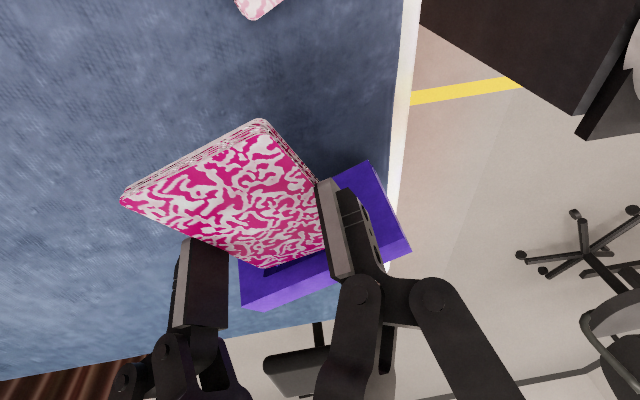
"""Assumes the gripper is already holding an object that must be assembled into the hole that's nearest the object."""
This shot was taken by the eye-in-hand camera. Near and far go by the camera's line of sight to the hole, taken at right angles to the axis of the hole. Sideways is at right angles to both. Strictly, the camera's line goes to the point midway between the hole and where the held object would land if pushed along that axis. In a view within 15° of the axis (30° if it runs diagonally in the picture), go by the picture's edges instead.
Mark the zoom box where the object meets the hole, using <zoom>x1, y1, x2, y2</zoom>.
<zoom>130, 70, 430, 370</zoom>
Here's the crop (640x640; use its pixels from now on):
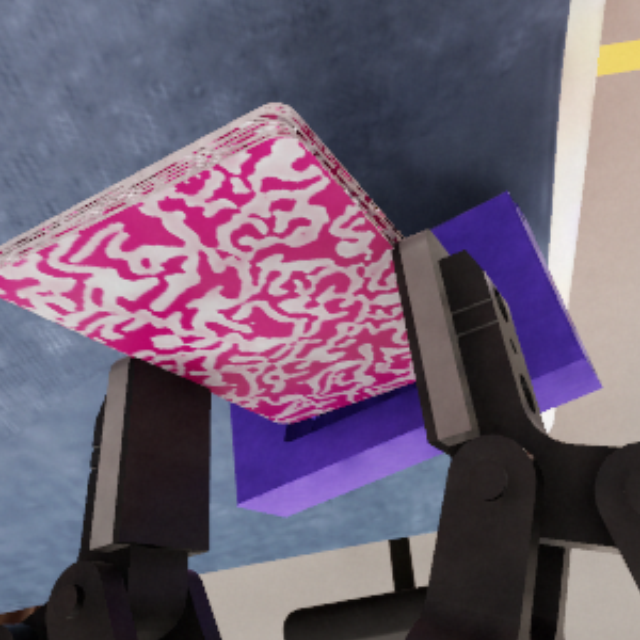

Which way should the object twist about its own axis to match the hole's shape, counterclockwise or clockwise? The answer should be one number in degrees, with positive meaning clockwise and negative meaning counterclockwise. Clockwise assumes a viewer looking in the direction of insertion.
-4

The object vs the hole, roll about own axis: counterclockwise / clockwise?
clockwise

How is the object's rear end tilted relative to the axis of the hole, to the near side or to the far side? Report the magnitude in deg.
1° to the near side

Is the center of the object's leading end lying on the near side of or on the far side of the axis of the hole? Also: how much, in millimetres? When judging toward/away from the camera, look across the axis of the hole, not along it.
3 mm to the near side

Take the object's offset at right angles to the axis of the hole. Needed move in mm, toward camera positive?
-3 mm

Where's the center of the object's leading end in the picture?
[385, 384]

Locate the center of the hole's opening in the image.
[384, 383]

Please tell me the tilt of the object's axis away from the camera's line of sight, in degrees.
32

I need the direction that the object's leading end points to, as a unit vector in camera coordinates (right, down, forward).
[0.42, 0.44, 0.79]

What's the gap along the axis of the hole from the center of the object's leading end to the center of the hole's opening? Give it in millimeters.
4 mm

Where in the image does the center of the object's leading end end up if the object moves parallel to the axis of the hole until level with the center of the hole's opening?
[392, 388]

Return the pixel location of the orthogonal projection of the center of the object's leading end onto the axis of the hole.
[377, 378]

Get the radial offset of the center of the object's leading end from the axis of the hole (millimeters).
3
